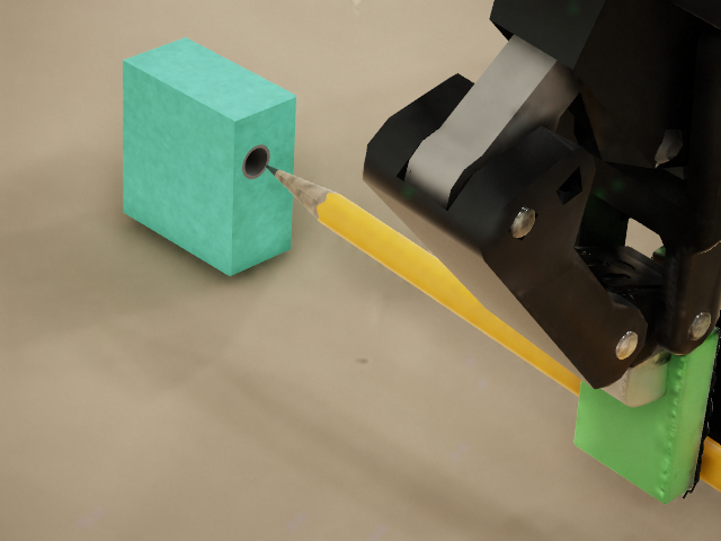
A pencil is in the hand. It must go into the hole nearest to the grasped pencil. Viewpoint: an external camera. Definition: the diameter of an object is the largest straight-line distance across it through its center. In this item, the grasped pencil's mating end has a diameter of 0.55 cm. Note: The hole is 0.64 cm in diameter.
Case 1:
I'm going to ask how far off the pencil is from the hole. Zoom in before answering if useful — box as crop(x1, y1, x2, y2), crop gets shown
crop(210, 100, 390, 280)
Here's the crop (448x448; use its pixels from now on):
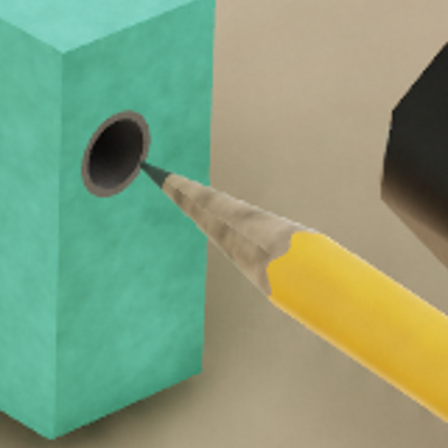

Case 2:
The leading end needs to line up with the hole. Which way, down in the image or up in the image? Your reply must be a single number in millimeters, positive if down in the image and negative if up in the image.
0.3

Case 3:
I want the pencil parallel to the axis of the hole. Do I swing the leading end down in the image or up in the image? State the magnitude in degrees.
down, 3.7°

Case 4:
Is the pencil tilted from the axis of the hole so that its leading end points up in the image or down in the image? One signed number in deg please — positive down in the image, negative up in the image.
-3.7

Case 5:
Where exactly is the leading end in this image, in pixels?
[141, 163]

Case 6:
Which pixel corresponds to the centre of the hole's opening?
[116, 154]

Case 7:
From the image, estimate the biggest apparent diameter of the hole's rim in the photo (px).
76 px

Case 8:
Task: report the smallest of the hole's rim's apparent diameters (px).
48 px

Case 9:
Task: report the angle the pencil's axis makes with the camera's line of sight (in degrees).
51.1°

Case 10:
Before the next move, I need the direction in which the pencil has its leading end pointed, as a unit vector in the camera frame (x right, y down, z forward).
[-0.67, -0.46, 0.58]

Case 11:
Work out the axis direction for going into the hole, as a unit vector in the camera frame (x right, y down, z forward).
[-0.70, -0.40, 0.60]

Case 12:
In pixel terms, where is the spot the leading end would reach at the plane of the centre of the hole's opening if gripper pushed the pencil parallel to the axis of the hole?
[117, 150]

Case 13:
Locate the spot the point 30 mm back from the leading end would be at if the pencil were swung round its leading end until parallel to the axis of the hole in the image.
[391, 303]

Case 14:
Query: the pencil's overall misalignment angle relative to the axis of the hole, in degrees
3.7°

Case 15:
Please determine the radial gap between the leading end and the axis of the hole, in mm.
0.3 mm
